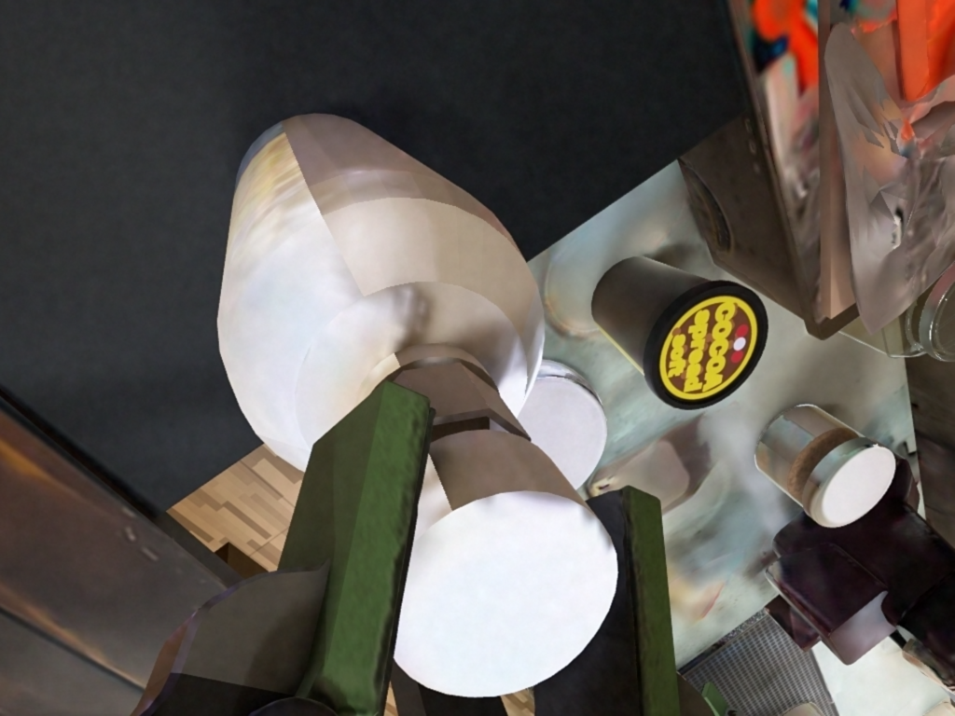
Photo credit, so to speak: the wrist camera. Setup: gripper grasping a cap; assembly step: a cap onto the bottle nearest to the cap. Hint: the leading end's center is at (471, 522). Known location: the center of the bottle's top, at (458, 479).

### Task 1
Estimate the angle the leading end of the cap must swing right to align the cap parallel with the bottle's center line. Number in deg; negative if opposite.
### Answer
-1

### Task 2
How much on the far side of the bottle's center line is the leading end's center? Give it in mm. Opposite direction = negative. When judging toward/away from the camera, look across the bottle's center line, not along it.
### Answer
4.0

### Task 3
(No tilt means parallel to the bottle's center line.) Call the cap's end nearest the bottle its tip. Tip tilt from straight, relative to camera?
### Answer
8° away from the camera.

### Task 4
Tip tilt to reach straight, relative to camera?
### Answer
8° toward the camera.

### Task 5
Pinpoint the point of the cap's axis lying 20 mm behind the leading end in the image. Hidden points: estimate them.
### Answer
(509, 607)

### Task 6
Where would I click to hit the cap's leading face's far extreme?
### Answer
(505, 592)

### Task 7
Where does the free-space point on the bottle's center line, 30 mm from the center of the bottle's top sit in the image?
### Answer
(528, 621)

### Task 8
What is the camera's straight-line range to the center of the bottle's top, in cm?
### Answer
10.4 cm

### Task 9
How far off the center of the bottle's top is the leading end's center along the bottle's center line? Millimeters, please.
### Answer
6.2 mm

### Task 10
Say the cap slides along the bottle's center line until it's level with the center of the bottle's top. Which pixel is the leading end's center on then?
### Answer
(460, 498)

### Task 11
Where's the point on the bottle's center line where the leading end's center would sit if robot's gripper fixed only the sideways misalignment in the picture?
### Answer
(469, 502)

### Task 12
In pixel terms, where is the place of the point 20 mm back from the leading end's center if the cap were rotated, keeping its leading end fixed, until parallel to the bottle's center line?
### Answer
(517, 619)
